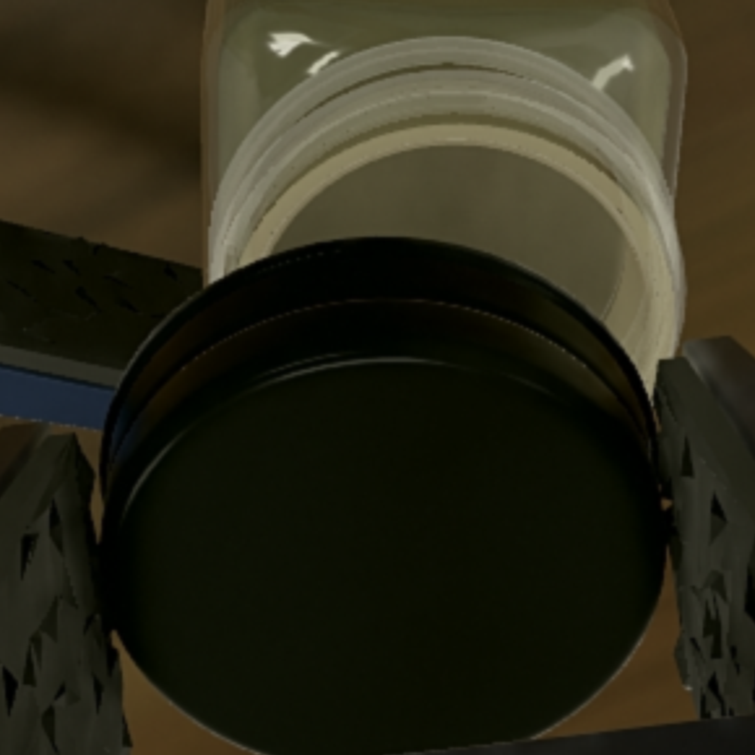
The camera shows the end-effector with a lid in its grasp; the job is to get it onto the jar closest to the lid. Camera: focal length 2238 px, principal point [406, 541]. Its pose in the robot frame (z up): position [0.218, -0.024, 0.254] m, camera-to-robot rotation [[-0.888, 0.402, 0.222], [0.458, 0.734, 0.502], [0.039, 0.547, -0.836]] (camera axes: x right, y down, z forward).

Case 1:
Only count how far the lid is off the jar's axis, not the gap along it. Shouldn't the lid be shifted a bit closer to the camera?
Yes
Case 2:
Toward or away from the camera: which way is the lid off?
Away from the camera
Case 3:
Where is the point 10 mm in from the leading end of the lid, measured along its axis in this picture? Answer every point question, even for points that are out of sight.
[383, 557]
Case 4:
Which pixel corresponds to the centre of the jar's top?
[451, 334]
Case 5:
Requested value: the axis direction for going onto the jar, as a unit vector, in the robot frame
[0.00, 0.00, -1.00]
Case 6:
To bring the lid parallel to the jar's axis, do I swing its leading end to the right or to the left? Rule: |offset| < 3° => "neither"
neither
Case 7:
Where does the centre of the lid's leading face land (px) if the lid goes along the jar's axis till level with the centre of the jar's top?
[375, 390]
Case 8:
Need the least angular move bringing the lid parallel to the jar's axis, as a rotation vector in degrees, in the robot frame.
[5, -3, 0]
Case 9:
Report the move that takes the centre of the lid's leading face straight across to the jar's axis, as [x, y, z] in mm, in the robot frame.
[-7.5, -1.6, 0.0]
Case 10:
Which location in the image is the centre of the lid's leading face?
[380, 471]
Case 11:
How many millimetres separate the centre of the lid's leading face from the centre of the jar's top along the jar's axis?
12.3 mm
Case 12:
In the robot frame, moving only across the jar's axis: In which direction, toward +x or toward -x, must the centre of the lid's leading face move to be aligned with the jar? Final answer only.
-x
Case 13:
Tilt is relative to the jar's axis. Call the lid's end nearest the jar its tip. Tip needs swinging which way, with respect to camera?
Away from the camera.
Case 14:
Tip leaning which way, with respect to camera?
Toward the camera.
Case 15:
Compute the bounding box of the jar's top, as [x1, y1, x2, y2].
[222, 120, 678, 526]
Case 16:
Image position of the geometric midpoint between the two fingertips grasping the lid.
[387, 560]
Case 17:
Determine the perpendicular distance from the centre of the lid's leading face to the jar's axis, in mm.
7.7 mm
